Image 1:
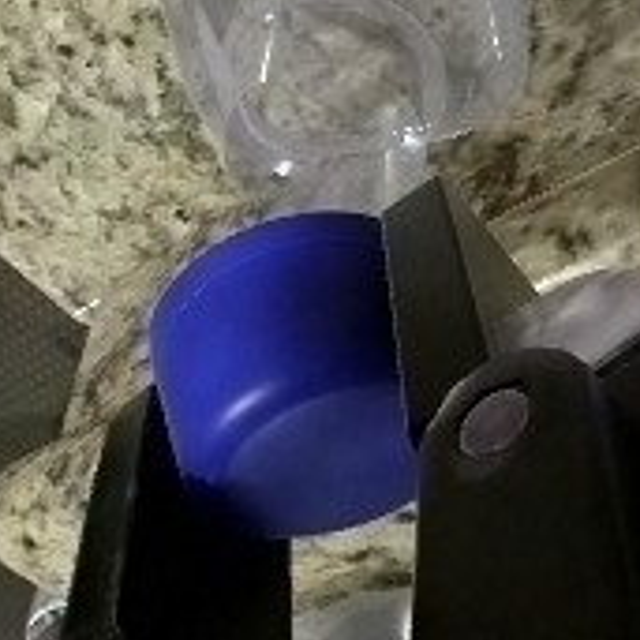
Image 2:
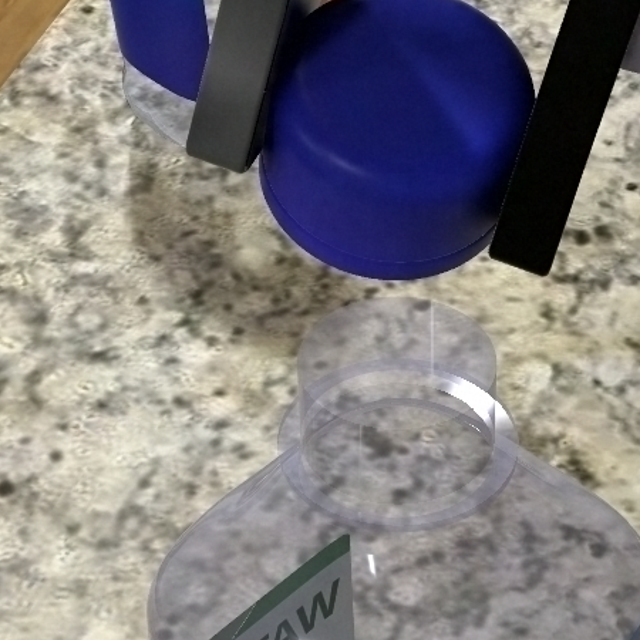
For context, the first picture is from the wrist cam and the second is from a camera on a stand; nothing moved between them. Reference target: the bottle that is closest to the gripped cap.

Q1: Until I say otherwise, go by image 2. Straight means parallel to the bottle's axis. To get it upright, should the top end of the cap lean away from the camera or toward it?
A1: away

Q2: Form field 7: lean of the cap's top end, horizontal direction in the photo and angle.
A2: Right, 8°

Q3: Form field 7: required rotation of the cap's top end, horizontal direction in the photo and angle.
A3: Left, 8°

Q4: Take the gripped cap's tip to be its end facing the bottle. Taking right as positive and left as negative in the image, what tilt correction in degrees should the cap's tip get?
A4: 8°

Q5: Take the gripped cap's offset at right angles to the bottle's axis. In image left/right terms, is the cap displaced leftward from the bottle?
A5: Yes

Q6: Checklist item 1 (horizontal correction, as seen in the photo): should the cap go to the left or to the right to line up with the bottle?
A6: Right

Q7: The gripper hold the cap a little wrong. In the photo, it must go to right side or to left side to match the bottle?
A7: Right side

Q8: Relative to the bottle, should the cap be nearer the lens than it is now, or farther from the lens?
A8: Nearer

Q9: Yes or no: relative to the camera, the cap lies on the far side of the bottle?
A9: Yes

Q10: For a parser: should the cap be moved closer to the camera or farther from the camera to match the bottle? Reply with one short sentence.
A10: It should be moved closer to the camera.
